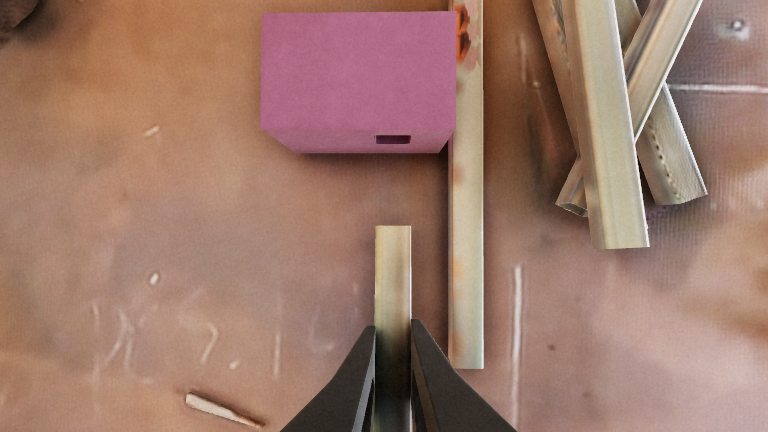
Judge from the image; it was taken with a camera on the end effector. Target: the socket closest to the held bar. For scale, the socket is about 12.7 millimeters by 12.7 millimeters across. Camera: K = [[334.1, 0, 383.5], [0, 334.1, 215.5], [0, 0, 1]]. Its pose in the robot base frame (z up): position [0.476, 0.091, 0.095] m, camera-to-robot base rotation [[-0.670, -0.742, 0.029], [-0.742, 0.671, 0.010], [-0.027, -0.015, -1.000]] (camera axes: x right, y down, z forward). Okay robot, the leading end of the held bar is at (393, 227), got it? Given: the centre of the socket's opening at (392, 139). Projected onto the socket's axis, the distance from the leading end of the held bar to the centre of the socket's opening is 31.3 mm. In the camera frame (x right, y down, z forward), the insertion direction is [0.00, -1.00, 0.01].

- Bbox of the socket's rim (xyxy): [373, 135, 411, 143]
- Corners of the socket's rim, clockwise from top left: (373, 135), (411, 135), (409, 143), (375, 143)
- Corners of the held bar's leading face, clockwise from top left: (375, 225), (411, 225), (410, 229), (377, 229)
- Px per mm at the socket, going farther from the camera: 0.7
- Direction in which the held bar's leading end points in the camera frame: [0.01, -0.99, 0.15]
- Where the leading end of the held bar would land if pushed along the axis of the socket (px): (394, 138)

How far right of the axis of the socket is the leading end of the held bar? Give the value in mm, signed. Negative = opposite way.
1

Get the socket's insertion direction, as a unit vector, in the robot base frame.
[0.74, -0.67, 0.00]

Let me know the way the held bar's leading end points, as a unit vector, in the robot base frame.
[0.73, -0.67, -0.13]

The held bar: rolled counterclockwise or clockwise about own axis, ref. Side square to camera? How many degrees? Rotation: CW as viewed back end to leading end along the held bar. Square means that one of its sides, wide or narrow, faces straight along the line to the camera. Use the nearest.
Counterclockwise, 1°

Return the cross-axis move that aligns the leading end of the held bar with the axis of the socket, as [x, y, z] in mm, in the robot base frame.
[0.4, 0.4, -1.9]

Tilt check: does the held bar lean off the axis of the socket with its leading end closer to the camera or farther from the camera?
Farther

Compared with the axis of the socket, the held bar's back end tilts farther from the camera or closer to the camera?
Closer
